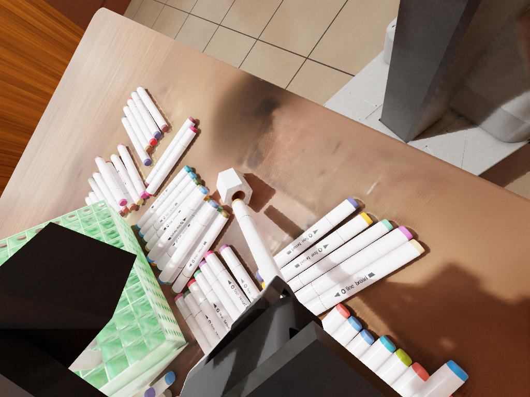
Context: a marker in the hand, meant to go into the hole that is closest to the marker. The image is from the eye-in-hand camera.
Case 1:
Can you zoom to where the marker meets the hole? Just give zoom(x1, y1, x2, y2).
zoom(190, 170, 290, 270)
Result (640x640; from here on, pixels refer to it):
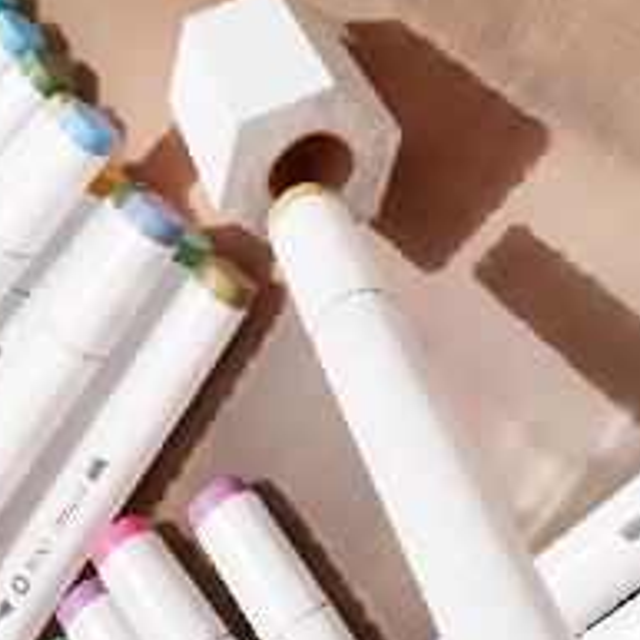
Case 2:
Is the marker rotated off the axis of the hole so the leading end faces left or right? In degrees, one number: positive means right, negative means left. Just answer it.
1
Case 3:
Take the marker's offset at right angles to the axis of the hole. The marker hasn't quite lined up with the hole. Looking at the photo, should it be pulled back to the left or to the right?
It should be pulled back to the right.
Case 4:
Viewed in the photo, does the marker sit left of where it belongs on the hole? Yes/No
Yes
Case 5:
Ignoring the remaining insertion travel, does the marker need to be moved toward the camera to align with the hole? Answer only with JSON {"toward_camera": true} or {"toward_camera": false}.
{"toward_camera": true}
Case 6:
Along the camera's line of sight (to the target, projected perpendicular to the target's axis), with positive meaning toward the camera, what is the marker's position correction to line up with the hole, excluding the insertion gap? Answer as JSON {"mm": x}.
{"mm": 3.6}
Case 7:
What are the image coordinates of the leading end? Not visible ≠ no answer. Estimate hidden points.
[300, 211]
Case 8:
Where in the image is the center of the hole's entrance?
[310, 172]
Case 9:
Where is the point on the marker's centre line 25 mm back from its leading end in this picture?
[337, 287]
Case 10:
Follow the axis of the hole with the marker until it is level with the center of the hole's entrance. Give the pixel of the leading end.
[293, 197]
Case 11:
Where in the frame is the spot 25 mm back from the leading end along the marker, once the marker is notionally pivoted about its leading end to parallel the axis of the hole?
[338, 286]
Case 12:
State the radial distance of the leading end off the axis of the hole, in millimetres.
6.5 mm
